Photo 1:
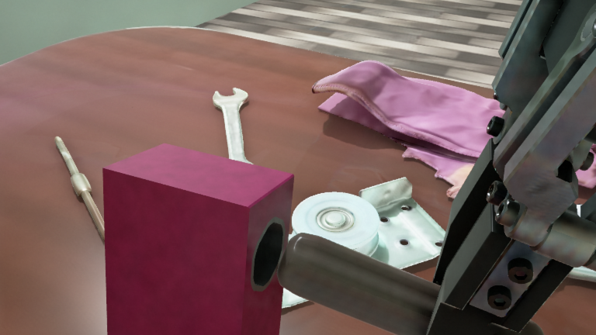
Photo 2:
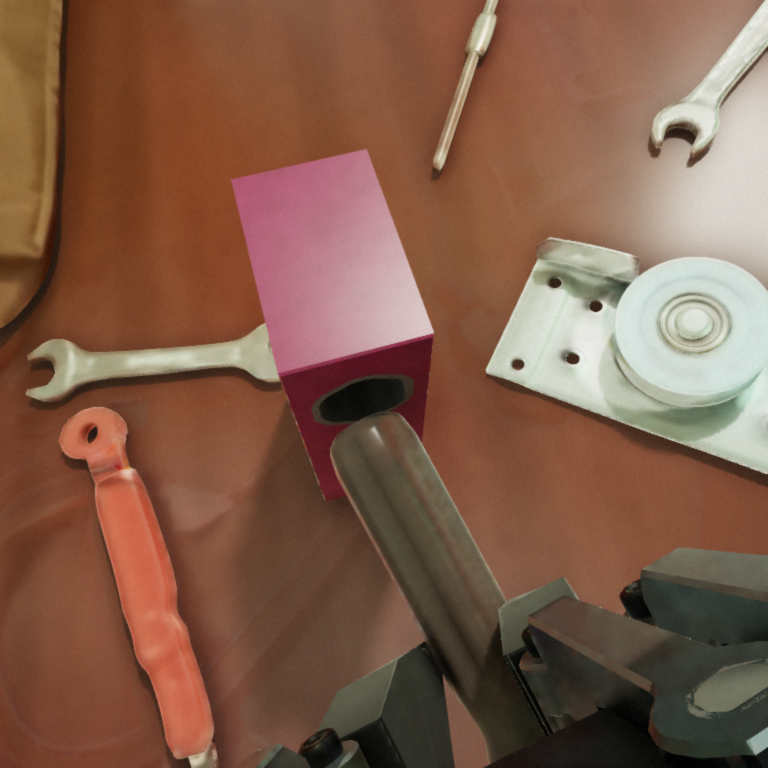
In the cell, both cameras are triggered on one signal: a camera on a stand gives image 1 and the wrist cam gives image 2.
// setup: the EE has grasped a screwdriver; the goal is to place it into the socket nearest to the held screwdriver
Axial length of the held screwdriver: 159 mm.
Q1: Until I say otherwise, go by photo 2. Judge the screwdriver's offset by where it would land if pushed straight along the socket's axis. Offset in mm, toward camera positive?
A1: 3 mm
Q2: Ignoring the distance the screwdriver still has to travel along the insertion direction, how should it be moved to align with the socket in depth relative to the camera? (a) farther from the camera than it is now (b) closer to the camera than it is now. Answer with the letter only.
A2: a
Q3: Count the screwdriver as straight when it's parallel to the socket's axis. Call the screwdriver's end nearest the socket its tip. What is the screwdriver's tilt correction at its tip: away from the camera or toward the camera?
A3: The tip needs 15° away from the camera.
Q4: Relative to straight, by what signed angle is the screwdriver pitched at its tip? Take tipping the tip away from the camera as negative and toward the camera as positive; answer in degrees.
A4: +15°
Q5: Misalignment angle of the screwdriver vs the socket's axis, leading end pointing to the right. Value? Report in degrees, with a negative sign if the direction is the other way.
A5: -12
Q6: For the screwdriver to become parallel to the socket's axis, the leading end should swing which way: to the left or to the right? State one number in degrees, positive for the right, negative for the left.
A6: 12
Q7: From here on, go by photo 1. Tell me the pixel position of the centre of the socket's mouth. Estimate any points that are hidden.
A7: (268, 254)
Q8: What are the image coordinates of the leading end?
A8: (282, 255)
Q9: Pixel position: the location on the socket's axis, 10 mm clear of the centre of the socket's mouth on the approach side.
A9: (296, 262)
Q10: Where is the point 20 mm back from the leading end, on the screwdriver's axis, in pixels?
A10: (341, 279)
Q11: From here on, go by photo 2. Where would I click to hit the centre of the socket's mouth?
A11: (363, 401)
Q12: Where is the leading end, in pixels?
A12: (358, 423)
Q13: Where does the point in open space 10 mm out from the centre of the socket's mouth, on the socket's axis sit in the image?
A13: (375, 439)
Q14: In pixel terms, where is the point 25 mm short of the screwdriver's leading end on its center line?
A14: (412, 522)
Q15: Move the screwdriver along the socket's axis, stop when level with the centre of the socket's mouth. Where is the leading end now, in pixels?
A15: (351, 399)
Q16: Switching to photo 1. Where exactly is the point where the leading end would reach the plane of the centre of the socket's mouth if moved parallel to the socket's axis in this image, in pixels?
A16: (265, 250)
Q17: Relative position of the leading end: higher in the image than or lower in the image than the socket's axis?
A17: higher
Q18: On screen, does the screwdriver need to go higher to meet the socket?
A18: No
